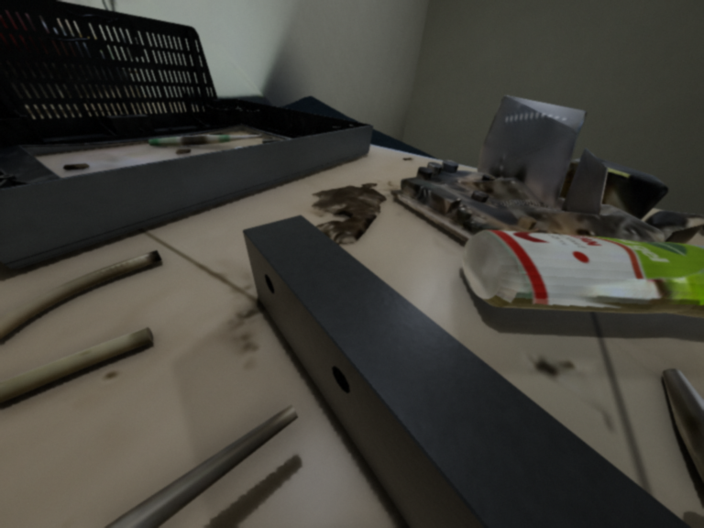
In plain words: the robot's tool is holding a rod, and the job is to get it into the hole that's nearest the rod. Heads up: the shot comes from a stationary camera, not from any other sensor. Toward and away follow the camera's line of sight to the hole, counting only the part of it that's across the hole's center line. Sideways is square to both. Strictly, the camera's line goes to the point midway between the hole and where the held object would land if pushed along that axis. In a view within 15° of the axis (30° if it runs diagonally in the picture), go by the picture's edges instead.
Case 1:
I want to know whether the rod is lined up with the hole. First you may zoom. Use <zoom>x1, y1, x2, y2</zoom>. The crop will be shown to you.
<zoom>150, 288, 390, 528</zoom>
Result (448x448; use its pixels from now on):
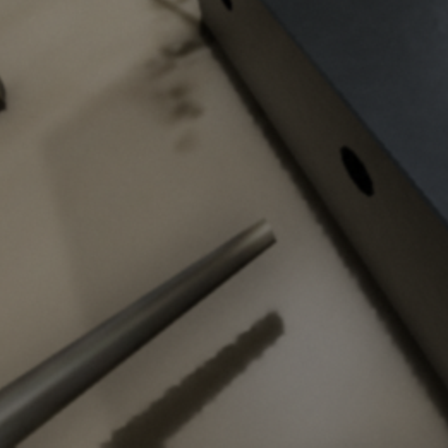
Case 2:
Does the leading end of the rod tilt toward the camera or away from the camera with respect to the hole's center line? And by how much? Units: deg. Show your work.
If it were straight, the rod would be seen about 84° from end-on
It's seen about 83° from end-on
Its rear end leans 84 - 83 = 1° toward the camera, so its leading end points away from the camera
=> Away, 1°
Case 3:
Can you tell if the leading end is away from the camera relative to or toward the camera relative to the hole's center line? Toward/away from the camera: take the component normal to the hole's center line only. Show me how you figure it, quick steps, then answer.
Leading end at (269,229), hole at (356,171)
Gap along the axis ≈ 15.1 mm
Pushed straight in, it lands at (351,170)
Its miss has a component of 4.0 px away from the camera
Scale that way ≈ 1.85 px/mm
Offset = 4.0 / 1.85 = 2.2 mm
=> Away
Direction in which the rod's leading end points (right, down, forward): [0.78, -0.32, 0.53]
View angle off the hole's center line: 73°
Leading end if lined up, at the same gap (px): (273,232)
